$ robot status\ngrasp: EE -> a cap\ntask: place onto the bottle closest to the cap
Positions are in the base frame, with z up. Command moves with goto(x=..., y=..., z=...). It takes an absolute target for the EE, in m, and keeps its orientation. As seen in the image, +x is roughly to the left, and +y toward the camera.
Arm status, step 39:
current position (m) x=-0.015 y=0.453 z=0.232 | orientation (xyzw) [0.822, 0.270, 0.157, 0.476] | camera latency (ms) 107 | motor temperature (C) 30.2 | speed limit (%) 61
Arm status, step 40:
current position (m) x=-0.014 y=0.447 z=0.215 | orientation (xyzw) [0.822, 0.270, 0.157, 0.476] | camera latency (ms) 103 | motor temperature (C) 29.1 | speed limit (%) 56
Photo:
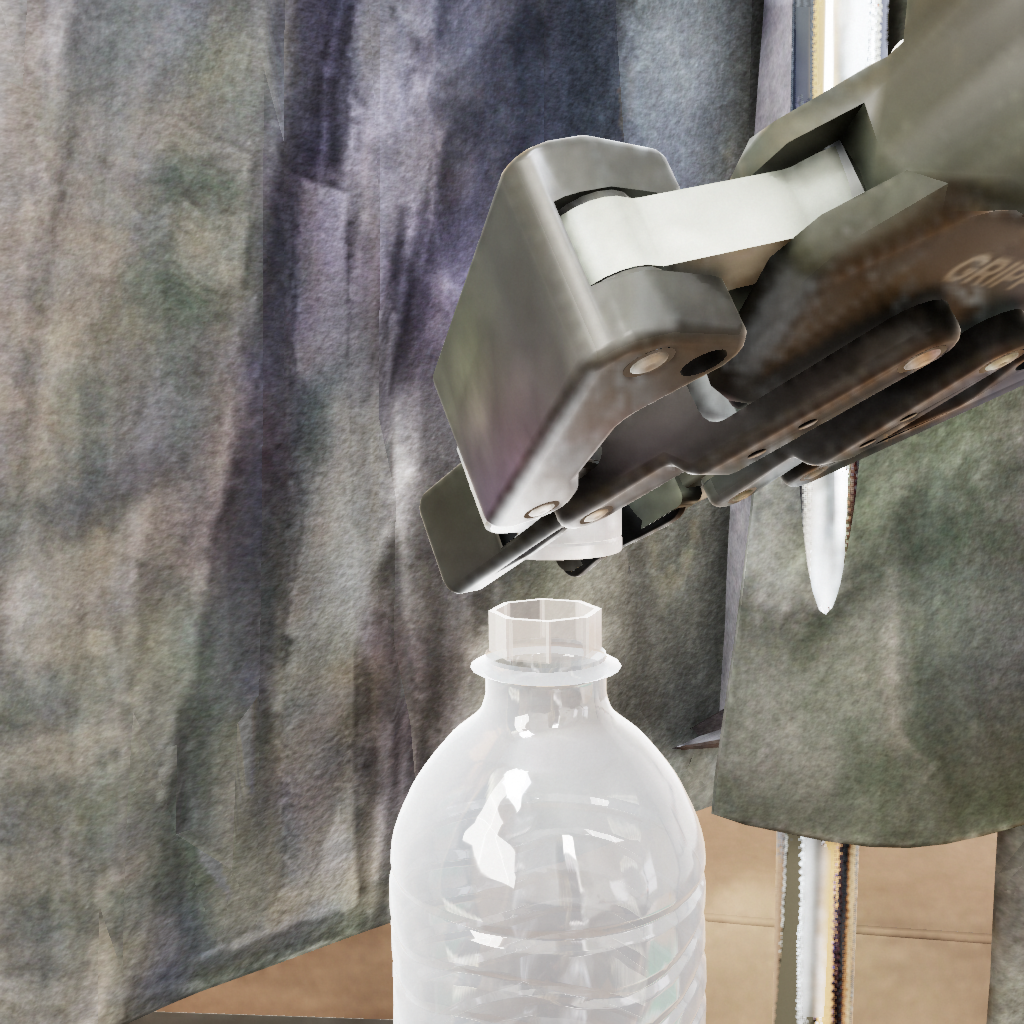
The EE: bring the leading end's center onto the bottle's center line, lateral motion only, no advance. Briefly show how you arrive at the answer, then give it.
Now at x=-0.014 y=0.447 z=0.215
Move by x=0.001 y=-0.005 z=0.000
x: -0.014 + 0.001 = -0.013
y: 0.447 - 0.005 = 0.442
z: 0.215 + 0.000 = 0.215
Answer: goto(x=-0.013, y=0.442, z=0.215)

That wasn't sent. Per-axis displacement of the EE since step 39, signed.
x=0.001 y=-0.006 z=-0.017

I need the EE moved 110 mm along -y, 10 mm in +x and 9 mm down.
goto(x=-0.004, y=0.337, z=0.206)

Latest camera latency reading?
103 ms
